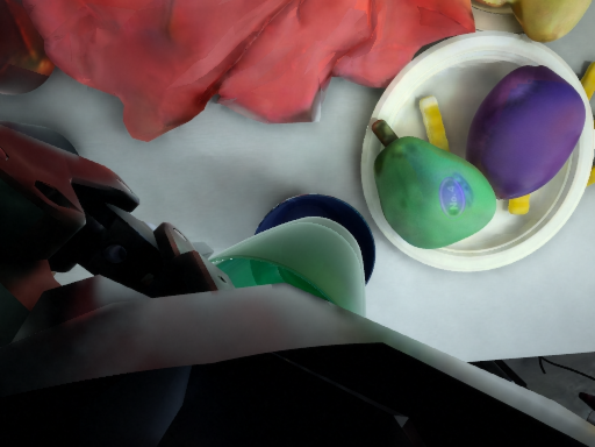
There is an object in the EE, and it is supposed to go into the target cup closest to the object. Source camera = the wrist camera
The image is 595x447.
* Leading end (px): [318, 257]
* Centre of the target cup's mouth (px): [313, 257]
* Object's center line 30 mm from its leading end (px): [302, 283]
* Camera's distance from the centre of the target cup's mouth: 22.7 cm
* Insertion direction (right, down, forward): [-0.03, -0.20, 0.98]
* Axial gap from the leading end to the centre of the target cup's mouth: 17 mm
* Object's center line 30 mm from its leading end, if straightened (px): [323, 275]
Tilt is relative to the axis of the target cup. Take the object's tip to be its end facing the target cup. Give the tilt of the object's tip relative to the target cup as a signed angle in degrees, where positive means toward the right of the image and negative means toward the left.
+22°
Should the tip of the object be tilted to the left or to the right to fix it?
The tip should be tilted to the left.
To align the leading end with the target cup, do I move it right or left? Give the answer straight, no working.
Left
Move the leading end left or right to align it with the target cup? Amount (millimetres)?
Left, 3 mm
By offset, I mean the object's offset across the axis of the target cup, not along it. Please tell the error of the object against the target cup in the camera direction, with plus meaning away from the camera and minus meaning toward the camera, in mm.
-4 mm
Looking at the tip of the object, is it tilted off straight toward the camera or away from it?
Toward
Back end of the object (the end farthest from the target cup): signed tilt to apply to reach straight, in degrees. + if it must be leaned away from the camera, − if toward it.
-5°
